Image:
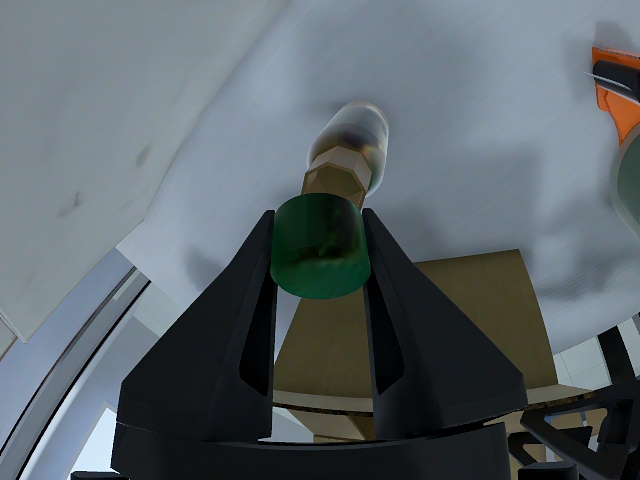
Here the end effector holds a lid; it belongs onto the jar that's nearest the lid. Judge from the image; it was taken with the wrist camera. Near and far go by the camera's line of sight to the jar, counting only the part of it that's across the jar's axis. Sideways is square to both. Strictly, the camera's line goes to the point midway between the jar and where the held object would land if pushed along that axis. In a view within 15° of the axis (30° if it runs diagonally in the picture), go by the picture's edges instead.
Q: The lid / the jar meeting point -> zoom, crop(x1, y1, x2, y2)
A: crop(210, 160, 430, 380)
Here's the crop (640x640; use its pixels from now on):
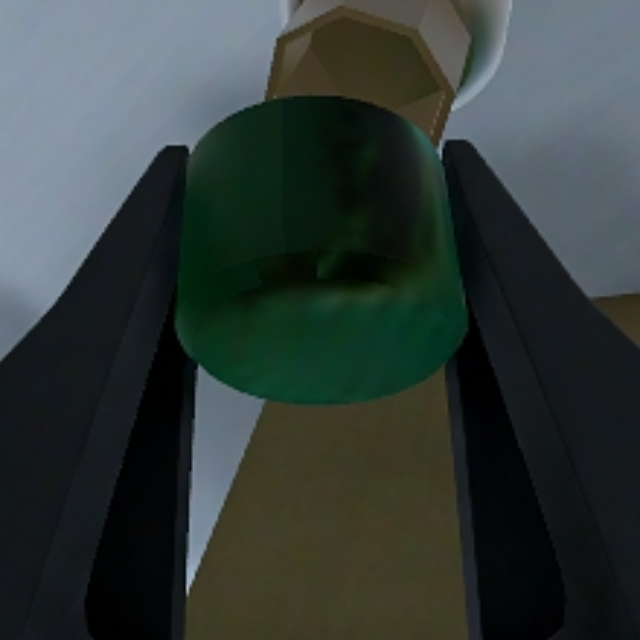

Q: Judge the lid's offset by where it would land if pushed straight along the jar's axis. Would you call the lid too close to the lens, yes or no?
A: No

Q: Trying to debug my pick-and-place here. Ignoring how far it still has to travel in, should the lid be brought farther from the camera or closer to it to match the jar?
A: Closer

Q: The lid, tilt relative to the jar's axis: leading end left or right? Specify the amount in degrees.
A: 20° left

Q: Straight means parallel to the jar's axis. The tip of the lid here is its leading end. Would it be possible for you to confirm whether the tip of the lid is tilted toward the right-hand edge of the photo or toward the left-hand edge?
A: It is tilted toward the left-hand edge.

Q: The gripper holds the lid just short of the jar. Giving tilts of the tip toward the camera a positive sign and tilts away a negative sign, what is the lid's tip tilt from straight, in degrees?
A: +9°

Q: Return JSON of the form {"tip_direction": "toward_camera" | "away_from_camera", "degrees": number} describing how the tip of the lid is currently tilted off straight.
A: {"tip_direction": "toward_camera", "degrees": 9}
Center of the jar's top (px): (356, 99)
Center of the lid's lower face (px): (315, 186)
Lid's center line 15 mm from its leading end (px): (317, 288)
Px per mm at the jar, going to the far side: 6.3
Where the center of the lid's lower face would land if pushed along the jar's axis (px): (344, 122)
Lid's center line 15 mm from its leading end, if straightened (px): (280, 262)
